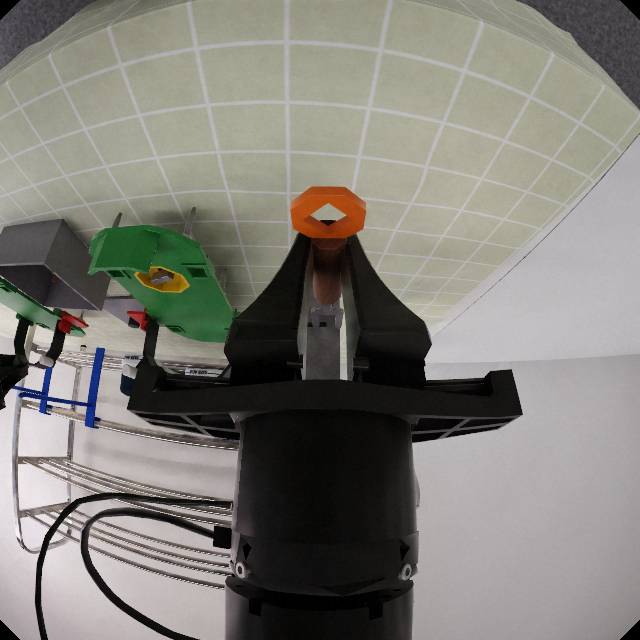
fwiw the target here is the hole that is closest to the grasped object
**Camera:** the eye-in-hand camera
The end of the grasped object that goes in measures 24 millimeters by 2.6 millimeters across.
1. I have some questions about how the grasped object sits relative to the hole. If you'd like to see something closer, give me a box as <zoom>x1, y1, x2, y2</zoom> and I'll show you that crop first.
<zoom>280, 270, 380, 370</zoom>
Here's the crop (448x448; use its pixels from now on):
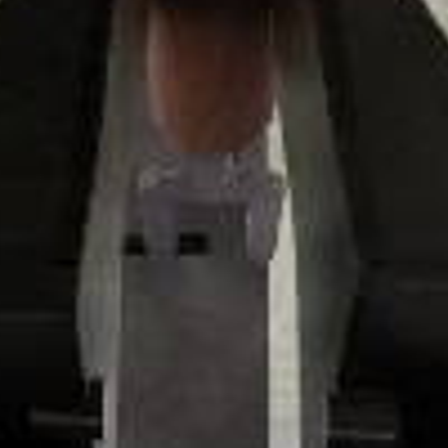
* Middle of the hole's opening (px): (141, 244)
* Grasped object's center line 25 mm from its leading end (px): (212, 215)
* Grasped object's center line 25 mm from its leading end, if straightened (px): (209, 213)

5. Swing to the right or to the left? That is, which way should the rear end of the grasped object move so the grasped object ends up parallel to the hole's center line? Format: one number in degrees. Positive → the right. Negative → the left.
-1

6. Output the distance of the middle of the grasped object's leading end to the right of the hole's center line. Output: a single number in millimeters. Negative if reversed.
+13.0
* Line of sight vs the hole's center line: 20°

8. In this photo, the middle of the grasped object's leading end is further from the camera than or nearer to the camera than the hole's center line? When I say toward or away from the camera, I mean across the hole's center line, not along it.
Nearer
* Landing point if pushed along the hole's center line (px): (211, 261)
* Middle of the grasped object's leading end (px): (211, 260)
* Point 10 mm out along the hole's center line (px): (138, 226)
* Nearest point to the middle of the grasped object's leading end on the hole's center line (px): (141, 242)
